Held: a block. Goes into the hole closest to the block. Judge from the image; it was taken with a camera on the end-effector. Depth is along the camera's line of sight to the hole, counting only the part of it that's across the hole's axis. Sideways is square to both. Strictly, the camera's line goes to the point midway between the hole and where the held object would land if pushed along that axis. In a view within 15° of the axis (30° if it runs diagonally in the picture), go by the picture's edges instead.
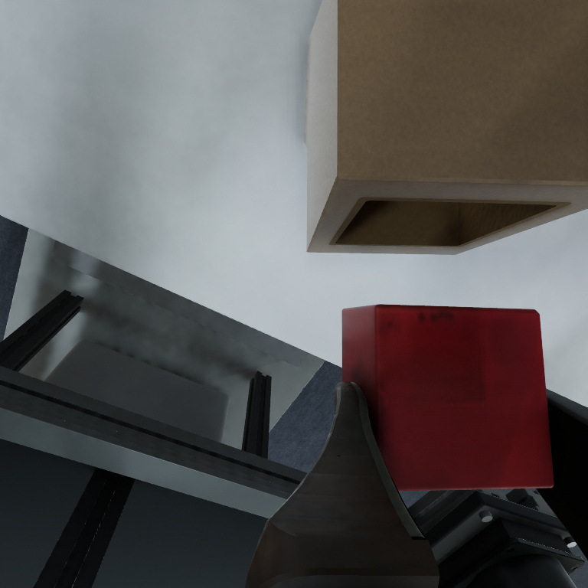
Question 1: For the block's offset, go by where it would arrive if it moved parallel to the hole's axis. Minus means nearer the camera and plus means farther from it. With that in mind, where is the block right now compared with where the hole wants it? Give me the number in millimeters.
+4.7 mm

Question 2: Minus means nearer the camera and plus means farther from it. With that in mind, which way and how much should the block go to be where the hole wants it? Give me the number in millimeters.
-4.7 mm

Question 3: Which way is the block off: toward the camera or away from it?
Away from the camera, 4.7 mm.
